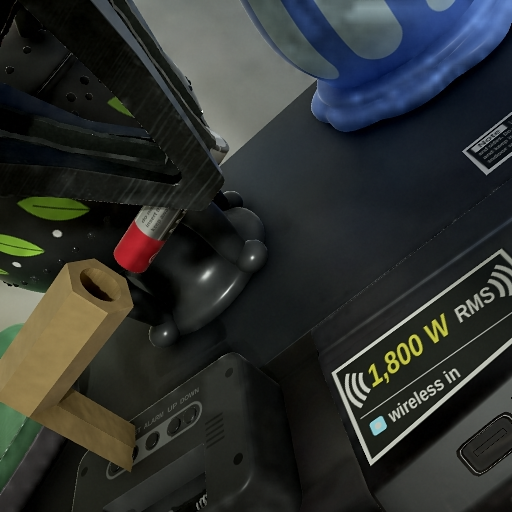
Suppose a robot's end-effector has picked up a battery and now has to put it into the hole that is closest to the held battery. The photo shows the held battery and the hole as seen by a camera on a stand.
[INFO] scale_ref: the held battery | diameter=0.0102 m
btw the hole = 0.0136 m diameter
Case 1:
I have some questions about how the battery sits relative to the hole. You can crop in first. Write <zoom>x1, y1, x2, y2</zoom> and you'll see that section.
<zoom>60, 150, 300, 390</zoom>
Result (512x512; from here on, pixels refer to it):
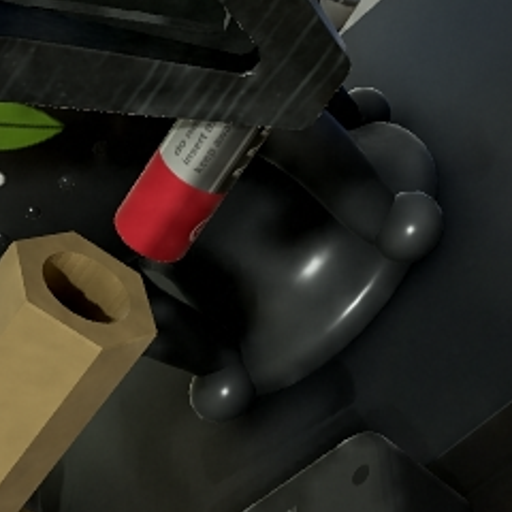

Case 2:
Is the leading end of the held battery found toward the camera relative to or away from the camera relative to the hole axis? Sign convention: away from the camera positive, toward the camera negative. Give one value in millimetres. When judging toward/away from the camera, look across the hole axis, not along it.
-8

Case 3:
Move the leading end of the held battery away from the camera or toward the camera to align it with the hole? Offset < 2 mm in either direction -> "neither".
Away

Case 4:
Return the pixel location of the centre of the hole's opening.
(87, 287)

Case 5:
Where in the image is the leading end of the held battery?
(144, 243)

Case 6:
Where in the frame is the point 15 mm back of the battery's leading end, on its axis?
(201, 158)

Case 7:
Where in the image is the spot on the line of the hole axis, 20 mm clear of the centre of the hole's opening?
(160, 187)

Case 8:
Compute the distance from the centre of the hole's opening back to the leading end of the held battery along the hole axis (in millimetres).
16 mm

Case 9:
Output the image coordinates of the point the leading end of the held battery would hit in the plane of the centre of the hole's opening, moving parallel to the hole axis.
(82, 326)

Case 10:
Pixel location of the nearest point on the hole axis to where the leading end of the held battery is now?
(146, 206)

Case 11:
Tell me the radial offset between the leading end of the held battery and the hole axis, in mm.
9 mm
